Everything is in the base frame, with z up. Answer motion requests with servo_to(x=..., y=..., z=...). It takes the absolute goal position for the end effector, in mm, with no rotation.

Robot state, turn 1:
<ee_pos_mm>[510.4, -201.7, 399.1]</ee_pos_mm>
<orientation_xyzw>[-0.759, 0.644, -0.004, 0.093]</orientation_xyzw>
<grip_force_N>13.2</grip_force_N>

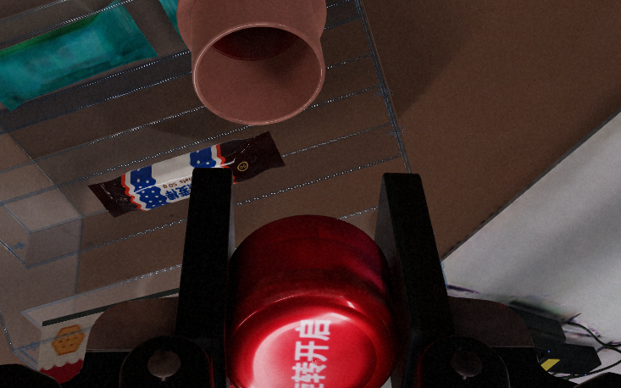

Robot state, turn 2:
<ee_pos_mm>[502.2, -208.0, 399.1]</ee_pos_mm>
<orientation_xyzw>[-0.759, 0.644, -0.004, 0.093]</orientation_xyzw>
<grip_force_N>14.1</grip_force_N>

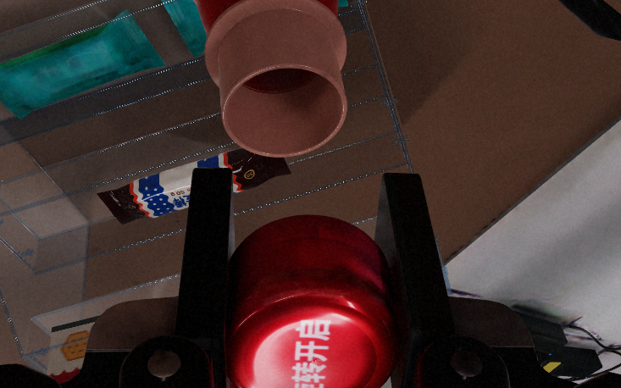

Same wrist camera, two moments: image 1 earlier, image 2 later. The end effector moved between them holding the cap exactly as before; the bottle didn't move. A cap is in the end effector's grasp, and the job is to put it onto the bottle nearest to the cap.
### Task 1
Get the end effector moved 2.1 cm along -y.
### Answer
servo_to(x=502.2, y=-229.0, z=399.1)
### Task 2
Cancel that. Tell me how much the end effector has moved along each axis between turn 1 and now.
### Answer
[-8.2, -6.3, 0.0]
